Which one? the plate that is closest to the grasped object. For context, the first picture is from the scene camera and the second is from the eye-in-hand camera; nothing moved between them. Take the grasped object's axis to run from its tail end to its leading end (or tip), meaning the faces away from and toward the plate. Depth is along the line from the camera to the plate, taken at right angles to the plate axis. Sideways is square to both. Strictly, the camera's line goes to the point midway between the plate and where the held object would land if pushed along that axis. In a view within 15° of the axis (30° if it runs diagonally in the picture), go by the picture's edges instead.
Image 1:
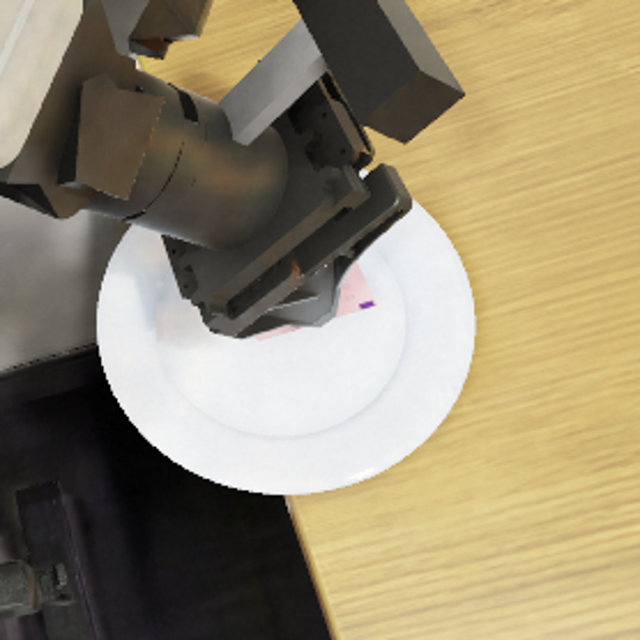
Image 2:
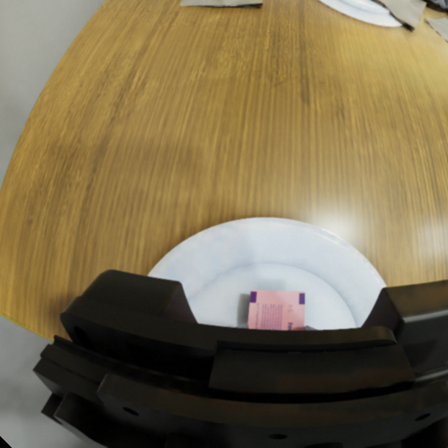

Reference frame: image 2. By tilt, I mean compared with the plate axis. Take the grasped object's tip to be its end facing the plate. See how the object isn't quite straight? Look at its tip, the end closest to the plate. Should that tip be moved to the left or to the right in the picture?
Left

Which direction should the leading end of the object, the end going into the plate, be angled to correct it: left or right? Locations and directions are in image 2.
left

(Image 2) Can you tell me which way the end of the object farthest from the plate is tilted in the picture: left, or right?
Left

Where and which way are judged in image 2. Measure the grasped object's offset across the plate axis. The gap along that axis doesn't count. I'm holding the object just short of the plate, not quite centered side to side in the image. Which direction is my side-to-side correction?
Leftward.

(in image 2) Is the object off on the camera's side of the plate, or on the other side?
the camera's side

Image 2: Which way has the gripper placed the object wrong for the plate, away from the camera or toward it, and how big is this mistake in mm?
Toward the camera, 12 mm.
